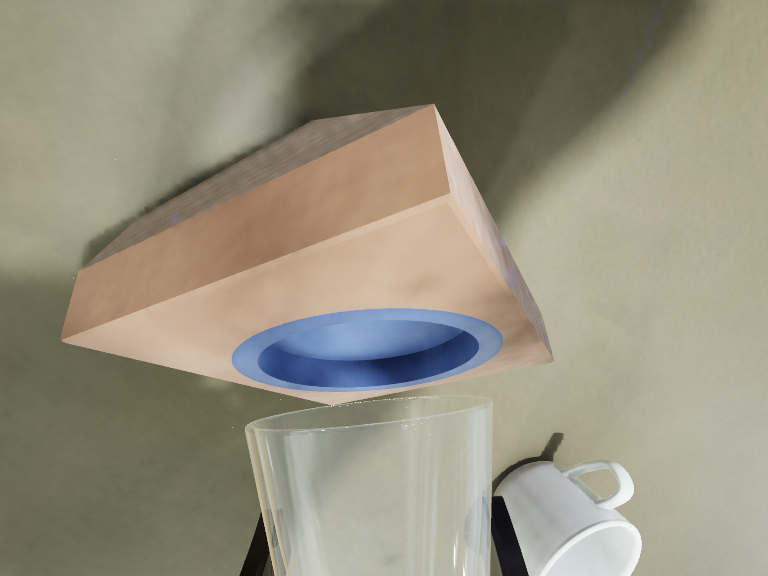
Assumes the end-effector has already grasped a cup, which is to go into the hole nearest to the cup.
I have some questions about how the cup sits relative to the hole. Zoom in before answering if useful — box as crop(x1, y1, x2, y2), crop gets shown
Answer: crop(230, 176, 630, 576)
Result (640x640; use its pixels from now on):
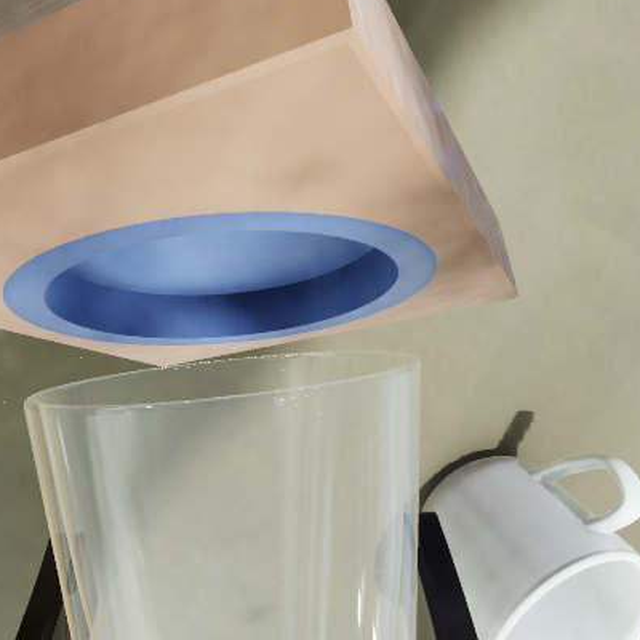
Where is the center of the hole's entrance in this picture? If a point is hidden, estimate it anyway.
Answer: (224, 296)
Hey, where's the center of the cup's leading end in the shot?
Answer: (224, 373)
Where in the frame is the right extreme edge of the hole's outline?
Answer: (394, 283)
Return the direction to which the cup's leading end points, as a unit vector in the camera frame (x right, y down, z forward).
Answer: [-0.10, -0.98, 0.19]
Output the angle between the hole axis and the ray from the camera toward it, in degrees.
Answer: 74°
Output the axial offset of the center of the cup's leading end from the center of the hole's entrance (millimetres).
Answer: 18.2 mm
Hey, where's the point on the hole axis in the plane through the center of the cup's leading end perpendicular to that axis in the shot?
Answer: (229, 380)
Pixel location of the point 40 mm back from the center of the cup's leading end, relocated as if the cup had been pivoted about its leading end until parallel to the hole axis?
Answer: (240, 609)
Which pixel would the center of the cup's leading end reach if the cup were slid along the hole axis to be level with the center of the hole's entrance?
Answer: (219, 285)
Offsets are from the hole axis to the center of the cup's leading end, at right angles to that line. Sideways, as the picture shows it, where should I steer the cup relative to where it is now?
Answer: Further right
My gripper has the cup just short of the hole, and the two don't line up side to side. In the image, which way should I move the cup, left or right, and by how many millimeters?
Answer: Right, 1.0 mm
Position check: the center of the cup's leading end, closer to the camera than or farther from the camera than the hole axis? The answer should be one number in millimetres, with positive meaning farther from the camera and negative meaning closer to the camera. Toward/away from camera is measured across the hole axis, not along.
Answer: -8.5
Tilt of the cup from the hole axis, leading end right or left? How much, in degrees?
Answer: Left, 1°
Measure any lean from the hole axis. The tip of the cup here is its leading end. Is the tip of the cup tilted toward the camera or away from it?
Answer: toward
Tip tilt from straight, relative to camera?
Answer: 15° toward the camera.
